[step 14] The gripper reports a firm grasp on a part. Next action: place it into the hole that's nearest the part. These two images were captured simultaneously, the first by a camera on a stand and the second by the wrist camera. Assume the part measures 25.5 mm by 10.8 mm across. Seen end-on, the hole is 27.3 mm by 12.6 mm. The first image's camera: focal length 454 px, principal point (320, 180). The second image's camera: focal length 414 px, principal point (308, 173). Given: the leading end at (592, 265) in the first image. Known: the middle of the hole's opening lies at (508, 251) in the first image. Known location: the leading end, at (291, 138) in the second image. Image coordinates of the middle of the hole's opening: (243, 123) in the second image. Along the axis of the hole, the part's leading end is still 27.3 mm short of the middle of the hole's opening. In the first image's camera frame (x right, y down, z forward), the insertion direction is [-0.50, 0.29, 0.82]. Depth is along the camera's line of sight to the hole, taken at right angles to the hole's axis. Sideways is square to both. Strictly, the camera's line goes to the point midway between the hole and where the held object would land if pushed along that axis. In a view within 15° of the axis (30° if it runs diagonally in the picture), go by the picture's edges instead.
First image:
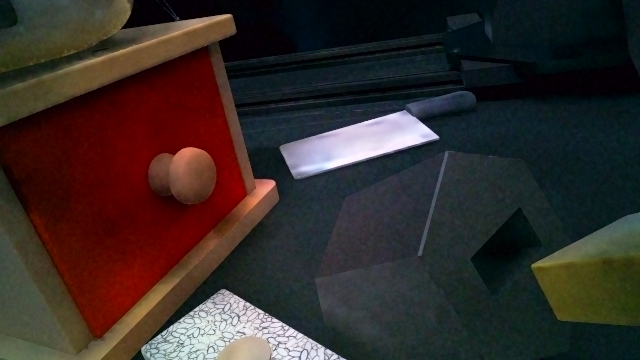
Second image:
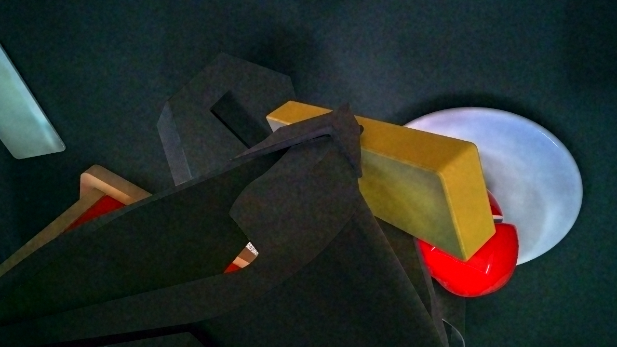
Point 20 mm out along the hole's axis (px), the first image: (584, 237)
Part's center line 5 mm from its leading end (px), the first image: (612, 263)
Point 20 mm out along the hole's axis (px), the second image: (258, 112)
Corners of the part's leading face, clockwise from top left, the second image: (264, 115), (289, 99), (316, 158), (294, 174)
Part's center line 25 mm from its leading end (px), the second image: (331, 153)
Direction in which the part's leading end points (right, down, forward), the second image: [-0.52, -0.26, 0.81]
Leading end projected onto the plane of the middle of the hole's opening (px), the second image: (267, 149)
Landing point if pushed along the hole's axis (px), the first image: (480, 280)
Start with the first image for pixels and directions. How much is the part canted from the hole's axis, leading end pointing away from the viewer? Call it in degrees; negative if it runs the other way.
+21.4
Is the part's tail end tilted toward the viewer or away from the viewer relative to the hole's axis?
Toward
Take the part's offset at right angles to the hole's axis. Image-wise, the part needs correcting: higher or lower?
Higher
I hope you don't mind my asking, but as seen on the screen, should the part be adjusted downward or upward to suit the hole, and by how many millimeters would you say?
Upward, 6 mm
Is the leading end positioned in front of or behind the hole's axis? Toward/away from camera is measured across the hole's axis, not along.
In front
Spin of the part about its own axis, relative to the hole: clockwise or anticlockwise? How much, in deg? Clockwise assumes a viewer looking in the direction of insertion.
10.8 degrees clockwise
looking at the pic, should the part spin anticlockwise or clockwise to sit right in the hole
anticlockwise
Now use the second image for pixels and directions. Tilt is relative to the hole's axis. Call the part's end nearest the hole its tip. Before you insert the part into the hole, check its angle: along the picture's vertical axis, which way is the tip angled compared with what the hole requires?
Up
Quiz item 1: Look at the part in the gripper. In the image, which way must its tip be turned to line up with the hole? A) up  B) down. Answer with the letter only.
B
